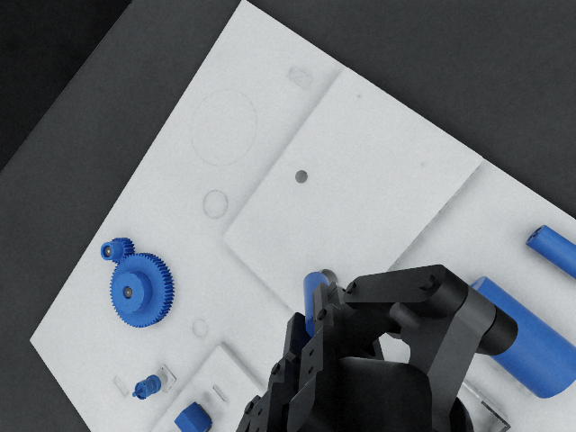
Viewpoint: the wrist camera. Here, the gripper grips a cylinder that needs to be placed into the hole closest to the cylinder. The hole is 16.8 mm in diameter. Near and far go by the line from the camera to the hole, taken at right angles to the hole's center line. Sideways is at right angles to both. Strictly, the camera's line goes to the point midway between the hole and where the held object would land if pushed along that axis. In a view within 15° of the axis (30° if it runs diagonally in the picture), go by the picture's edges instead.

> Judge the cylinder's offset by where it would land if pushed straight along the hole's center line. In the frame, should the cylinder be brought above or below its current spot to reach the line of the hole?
Below
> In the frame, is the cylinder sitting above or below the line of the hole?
Above
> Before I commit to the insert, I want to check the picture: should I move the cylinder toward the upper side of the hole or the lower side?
Move it toward the lower side in the picture.
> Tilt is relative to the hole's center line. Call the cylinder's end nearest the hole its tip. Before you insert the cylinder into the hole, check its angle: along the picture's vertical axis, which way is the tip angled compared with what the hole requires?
Up
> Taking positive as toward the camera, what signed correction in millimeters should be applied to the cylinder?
+1.1 mm
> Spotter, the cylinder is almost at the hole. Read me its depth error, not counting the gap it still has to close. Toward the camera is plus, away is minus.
-1.1 mm
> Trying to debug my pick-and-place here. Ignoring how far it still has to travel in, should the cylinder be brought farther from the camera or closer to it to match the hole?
Closer
